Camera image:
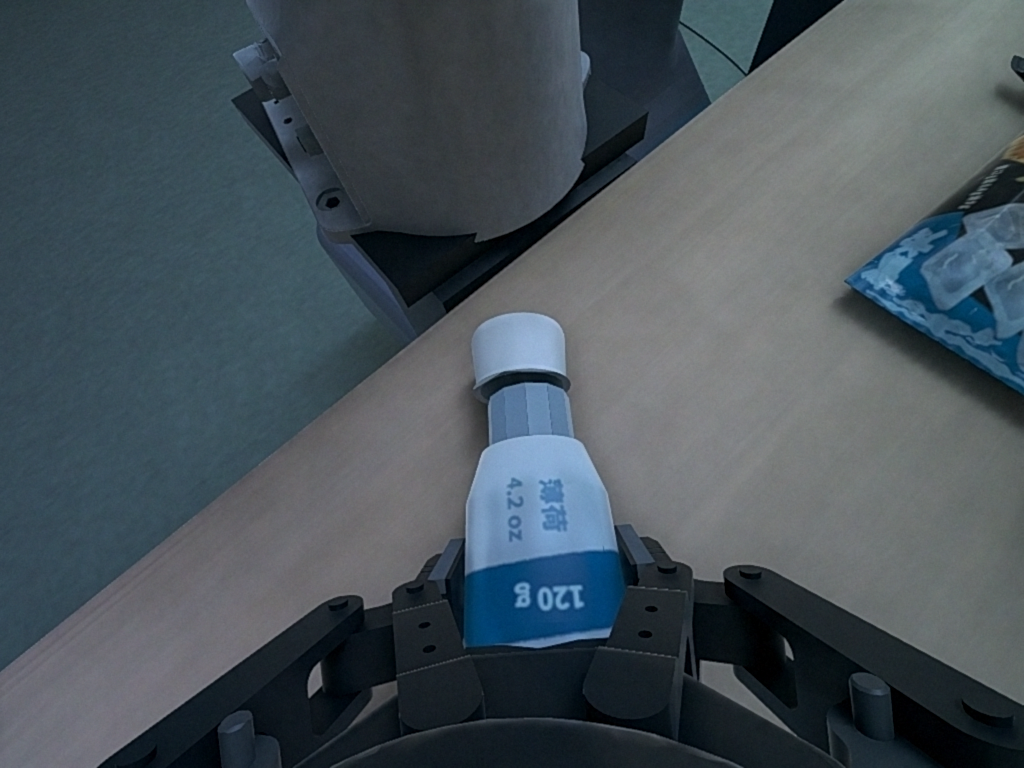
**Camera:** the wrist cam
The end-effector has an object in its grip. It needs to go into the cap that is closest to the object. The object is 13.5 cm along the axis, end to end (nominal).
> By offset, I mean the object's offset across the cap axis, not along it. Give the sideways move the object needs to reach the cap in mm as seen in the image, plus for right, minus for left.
-2 mm

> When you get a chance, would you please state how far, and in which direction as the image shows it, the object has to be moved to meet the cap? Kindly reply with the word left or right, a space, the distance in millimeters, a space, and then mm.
left 2 mm

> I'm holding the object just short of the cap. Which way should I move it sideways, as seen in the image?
Left.

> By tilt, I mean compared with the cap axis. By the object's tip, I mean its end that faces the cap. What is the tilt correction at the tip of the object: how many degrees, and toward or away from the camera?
6° toward the camera

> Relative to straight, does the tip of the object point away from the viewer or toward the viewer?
away
